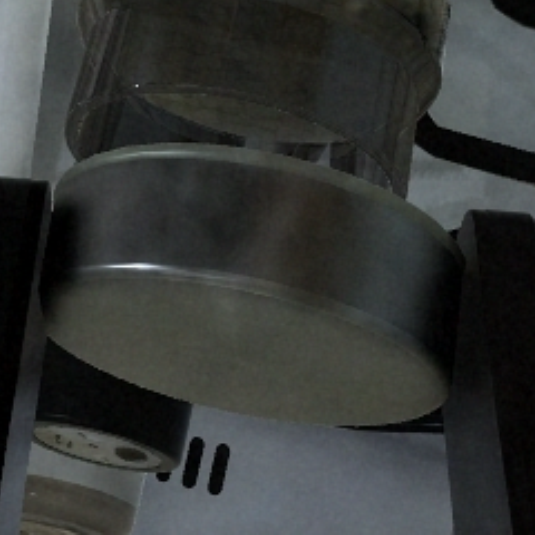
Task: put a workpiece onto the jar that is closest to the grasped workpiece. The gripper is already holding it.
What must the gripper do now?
Shift the workpiece 4 mm left and 3 mm towards the camera. Then slide it straight on.
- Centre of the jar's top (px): (230, 172)
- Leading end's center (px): (255, 236)
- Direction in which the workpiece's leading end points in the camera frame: [0.21, -0.82, 0.53]
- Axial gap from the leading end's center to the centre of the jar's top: 6 mm
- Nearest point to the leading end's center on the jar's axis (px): (221, 219)
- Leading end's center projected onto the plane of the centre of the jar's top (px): (264, 190)
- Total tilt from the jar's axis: 1°
